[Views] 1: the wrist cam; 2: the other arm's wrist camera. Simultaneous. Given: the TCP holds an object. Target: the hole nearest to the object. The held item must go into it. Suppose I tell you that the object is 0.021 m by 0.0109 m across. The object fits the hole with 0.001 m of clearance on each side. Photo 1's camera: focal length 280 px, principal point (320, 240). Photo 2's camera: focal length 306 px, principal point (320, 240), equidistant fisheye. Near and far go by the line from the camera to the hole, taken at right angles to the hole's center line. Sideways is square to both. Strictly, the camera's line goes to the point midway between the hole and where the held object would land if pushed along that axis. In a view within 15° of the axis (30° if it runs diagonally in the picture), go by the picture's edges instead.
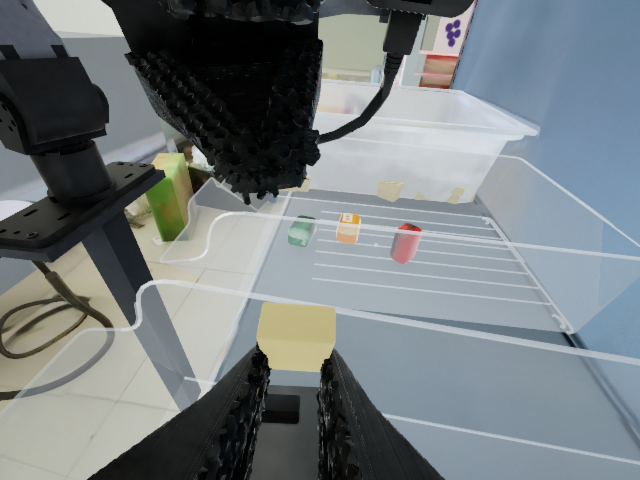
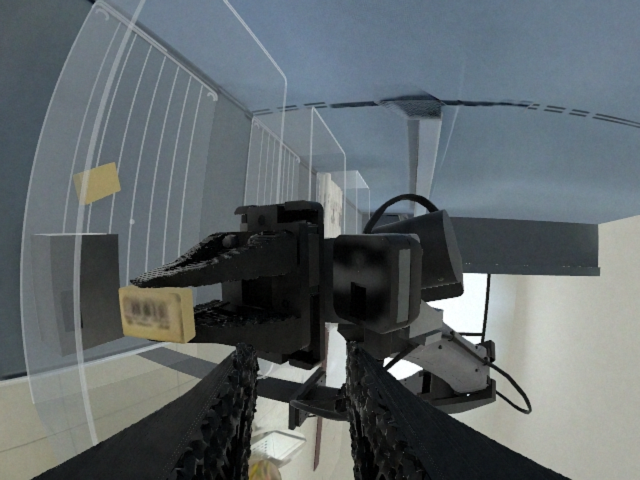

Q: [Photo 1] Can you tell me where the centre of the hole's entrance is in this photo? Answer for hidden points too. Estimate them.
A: (275, 408)

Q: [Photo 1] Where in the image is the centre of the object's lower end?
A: (296, 355)

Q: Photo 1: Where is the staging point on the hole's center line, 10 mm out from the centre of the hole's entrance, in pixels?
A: (274, 398)

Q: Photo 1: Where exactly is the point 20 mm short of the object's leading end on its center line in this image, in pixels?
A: (296, 336)

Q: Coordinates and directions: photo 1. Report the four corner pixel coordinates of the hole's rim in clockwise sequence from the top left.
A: (254, 393), (300, 395), (298, 424), (249, 422)

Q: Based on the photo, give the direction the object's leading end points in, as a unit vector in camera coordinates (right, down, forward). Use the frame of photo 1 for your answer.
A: [-0.07, 0.61, 0.79]

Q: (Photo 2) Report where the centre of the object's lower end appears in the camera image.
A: (127, 309)

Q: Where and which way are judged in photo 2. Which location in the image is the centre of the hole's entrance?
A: (71, 310)

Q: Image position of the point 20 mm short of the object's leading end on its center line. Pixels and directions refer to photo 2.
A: (163, 313)

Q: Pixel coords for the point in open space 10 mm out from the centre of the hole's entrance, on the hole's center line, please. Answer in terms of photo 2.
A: (79, 314)

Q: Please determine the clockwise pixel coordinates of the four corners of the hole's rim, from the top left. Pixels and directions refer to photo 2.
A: (60, 291), (79, 288), (83, 328), (65, 332)

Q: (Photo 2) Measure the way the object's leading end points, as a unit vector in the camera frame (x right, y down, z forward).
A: [-1.00, 0.00, 0.04]

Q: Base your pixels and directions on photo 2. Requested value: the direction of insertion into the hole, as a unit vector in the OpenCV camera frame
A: [-0.95, -0.04, 0.30]

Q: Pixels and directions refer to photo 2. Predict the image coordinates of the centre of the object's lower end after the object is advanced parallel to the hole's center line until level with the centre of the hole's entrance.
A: (74, 291)

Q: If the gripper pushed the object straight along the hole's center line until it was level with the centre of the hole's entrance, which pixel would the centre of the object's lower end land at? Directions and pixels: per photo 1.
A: (296, 416)

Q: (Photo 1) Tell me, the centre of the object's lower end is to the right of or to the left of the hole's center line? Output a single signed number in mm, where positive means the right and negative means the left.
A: 9.6

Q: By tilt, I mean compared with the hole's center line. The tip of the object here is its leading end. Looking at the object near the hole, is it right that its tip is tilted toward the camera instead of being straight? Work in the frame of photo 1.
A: No

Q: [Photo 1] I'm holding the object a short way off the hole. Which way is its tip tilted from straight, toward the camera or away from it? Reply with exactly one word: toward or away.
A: away

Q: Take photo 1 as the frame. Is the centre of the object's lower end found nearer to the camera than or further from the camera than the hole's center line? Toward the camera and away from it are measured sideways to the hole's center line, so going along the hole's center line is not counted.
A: Nearer

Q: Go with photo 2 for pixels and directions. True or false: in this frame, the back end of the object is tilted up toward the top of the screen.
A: True

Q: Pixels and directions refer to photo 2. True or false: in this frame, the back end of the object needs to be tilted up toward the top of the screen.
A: False
